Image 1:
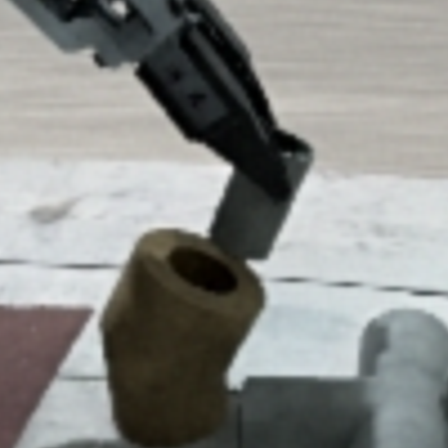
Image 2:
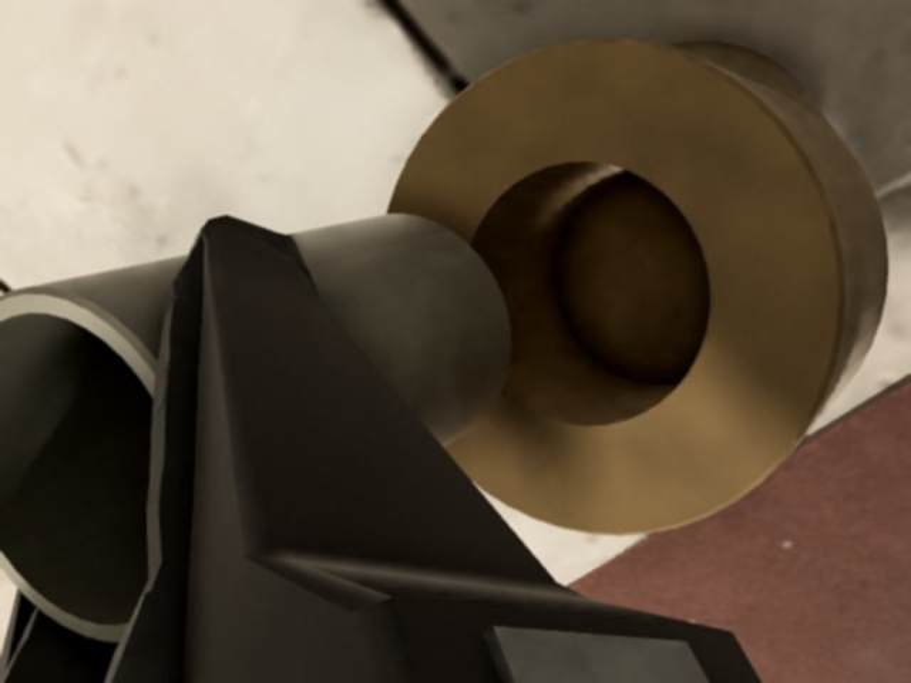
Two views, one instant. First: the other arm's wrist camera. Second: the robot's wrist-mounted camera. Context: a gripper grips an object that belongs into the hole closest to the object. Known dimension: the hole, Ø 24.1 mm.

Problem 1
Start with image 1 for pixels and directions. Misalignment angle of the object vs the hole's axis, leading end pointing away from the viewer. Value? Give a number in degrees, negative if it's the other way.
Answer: -1.1
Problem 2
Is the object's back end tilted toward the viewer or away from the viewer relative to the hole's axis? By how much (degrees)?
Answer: 1.1 deg away
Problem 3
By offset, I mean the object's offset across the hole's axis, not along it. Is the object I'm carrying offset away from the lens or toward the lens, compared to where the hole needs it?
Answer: It's offset away from the lens.
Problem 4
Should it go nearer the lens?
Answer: Yes
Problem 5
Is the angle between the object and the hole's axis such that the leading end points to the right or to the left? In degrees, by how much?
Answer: 5.4 deg right
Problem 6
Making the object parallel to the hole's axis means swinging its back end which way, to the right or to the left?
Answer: Right
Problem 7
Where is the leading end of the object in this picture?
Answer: [238, 244]
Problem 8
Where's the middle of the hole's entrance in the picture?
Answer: [203, 270]
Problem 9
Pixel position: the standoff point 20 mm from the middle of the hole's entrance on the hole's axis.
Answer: [231, 219]
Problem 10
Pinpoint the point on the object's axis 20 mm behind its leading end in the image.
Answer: [261, 190]
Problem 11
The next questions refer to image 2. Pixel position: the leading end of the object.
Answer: [406, 330]
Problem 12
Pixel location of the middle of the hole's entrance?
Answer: [577, 296]
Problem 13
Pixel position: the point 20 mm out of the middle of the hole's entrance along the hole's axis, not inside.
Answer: [468, 322]
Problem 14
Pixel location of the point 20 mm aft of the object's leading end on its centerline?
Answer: [266, 389]
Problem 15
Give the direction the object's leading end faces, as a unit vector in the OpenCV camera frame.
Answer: [0.47, -0.22, 0.85]
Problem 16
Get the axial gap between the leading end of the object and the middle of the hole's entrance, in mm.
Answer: 7.6
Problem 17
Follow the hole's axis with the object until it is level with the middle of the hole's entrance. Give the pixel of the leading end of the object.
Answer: [448, 321]
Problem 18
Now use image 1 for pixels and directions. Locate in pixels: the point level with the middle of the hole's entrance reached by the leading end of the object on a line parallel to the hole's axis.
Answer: [227, 262]
